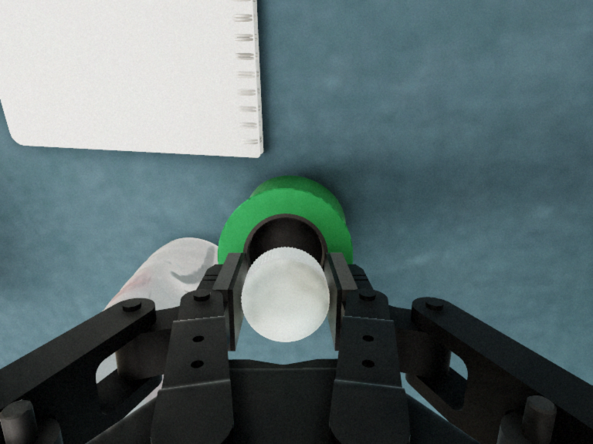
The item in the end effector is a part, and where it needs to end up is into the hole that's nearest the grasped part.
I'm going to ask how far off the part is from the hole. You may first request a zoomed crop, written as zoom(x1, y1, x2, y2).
zoom(180, 200, 360, 380)
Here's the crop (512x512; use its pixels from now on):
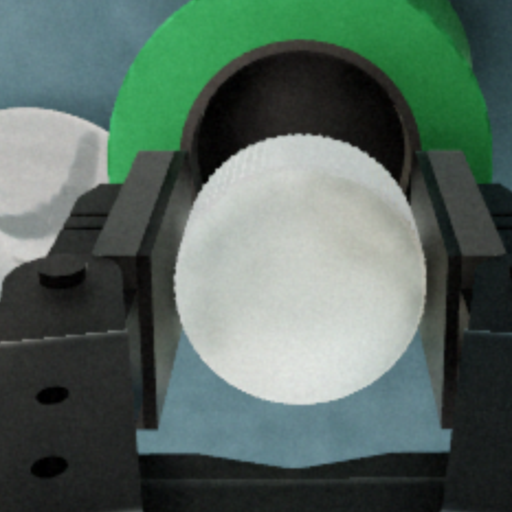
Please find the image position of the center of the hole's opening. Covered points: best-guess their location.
(300, 160)
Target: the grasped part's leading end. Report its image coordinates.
(301, 245)
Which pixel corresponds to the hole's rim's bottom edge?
(301, 268)
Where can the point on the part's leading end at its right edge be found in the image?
(416, 244)
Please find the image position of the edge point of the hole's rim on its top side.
(300, 50)
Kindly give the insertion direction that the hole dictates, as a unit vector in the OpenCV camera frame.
[-0.02, -0.07, 1.00]
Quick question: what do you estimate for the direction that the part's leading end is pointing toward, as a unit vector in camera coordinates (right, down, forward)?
[-0.02, -0.15, 0.99]
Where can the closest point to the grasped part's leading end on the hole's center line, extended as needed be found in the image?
(299, 180)
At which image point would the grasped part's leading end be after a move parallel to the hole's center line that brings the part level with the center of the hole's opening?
(302, 218)
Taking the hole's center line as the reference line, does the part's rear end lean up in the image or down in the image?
down
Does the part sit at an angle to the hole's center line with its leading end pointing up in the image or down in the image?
up
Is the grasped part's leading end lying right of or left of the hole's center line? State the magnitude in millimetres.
right, 0.2 mm
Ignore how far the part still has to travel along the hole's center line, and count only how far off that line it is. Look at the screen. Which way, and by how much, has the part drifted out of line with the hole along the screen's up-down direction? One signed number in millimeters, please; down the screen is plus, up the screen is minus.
+9.4 mm
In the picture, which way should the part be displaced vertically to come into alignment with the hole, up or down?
Up
